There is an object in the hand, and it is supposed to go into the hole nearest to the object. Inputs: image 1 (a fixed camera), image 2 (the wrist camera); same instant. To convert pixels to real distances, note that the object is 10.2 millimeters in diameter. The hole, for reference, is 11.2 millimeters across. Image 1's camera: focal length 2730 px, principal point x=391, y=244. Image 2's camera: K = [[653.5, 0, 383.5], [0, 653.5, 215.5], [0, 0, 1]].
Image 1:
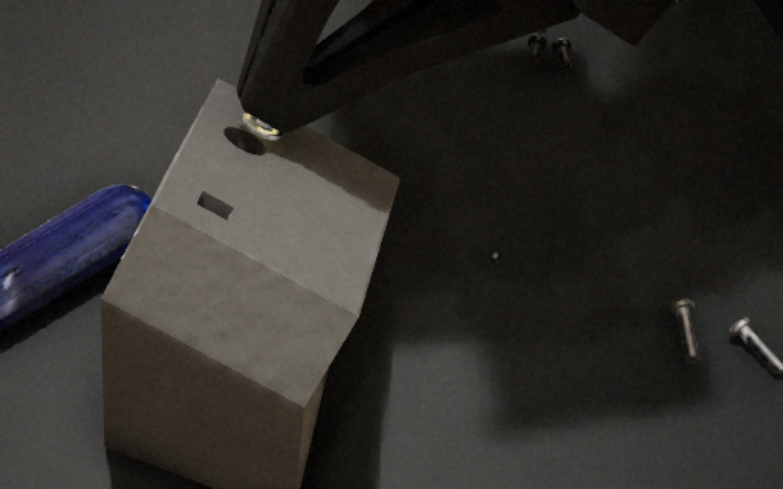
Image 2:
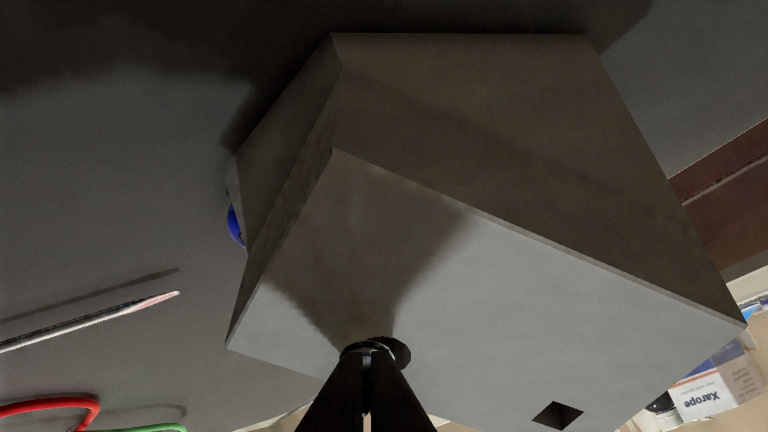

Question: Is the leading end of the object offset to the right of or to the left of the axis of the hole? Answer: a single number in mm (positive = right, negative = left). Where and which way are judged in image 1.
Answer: 1.7
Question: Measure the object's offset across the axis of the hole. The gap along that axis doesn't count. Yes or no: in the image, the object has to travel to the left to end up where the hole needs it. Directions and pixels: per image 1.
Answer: Yes
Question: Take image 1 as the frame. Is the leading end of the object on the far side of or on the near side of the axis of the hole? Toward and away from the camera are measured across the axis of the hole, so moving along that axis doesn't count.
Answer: Far side
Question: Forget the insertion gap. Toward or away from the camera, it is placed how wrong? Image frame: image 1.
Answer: Too far away from the camera
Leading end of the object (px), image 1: x=259, y=130
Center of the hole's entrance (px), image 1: x=245, y=141
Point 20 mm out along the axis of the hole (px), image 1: x=284, y=70
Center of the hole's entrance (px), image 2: x=381, y=356
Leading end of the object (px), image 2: x=367, y=354
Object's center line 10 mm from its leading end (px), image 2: x=364, y=400
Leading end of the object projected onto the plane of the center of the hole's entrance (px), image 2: x=367, y=343
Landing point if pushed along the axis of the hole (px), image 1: x=254, y=139
